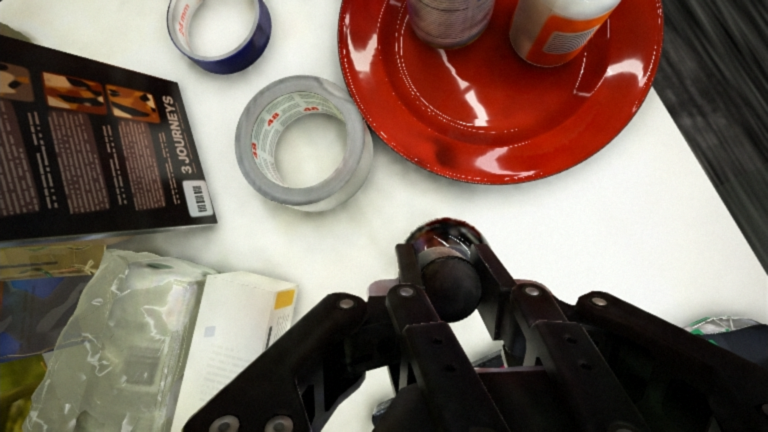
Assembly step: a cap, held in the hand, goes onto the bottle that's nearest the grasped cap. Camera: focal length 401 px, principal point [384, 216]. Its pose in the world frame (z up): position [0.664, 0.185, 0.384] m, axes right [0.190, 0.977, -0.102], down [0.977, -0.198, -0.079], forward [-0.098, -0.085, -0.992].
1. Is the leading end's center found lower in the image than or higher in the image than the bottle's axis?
Lower
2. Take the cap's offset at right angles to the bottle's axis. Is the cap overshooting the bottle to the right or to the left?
left
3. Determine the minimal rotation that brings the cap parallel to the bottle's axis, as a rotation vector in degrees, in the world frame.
[7, -12, 0]
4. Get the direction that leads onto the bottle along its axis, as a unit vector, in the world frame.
[0.00, 0.00, -1.00]
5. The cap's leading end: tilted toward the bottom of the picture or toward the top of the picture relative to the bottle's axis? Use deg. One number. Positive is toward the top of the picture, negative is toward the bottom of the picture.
10
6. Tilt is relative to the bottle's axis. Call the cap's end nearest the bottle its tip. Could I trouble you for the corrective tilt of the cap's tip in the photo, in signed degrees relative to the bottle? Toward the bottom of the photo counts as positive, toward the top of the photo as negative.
+10°
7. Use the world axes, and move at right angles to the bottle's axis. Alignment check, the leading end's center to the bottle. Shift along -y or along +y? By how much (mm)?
+y, 7.4 mm
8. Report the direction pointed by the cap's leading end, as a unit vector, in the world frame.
[-0.20, -0.12, -0.97]
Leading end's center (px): [438, 277]
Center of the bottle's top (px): [450, 267]
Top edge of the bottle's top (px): [449, 245]
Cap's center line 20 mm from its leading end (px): [449, 290]
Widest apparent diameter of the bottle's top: 44 px
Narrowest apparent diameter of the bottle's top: 43 px
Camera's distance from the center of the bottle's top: 21.2 cm
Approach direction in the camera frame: [0.10, 0.08, 0.99]
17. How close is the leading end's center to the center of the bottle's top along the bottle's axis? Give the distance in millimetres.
Unclear from nearly end-on: probably 22 to 45 mm. A look from the side would settle it.
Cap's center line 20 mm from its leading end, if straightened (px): [440, 281]
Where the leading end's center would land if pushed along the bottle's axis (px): [436, 272]
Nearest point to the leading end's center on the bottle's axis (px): [455, 272]
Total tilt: 14°
